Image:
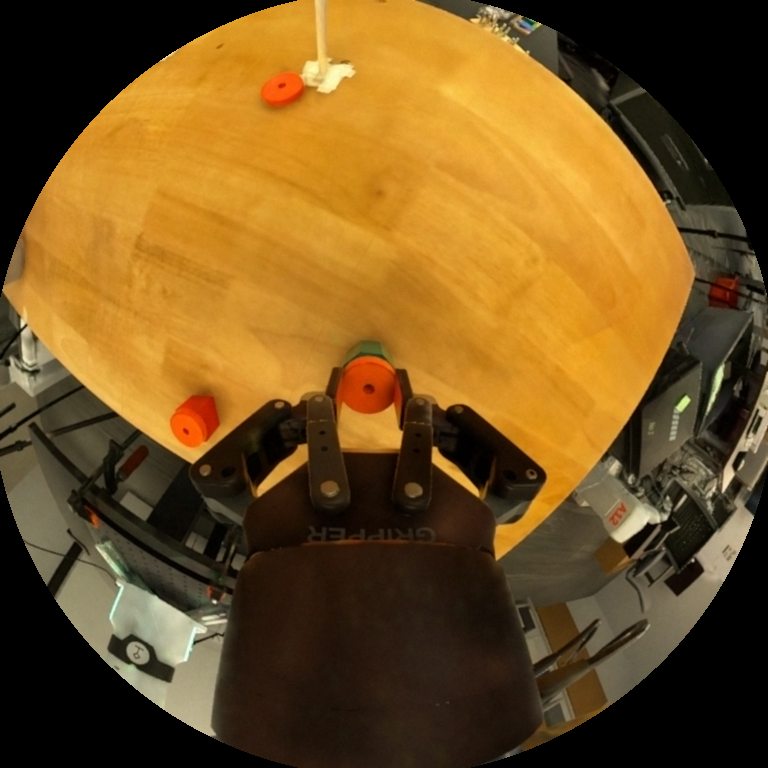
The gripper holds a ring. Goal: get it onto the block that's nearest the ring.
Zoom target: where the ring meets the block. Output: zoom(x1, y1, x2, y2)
zoom(310, 320, 410, 420)
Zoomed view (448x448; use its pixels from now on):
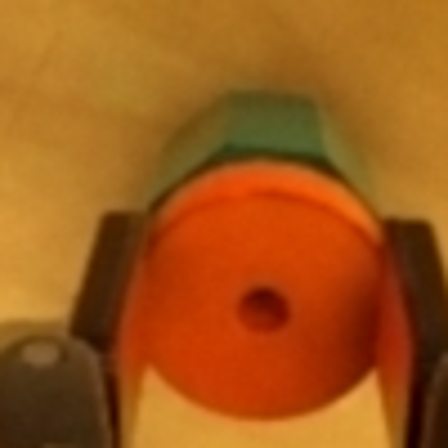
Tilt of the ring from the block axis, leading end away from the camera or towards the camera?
Towards
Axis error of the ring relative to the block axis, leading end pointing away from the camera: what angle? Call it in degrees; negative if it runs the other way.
-5.3
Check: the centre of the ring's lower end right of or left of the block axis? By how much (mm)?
Right, 0.1 mm
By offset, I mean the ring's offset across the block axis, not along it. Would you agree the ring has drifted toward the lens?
Yes
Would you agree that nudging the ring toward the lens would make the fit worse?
Yes
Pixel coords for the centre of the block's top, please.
[263, 264]
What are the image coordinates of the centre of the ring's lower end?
[264, 279]
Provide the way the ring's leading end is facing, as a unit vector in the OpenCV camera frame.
[-0.04, -0.47, 0.88]
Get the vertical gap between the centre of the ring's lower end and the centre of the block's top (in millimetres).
12.6 mm
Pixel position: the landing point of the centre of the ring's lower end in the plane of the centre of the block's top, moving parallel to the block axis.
[263, 248]
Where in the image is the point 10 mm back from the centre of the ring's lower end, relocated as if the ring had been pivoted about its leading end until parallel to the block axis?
[264, 307]
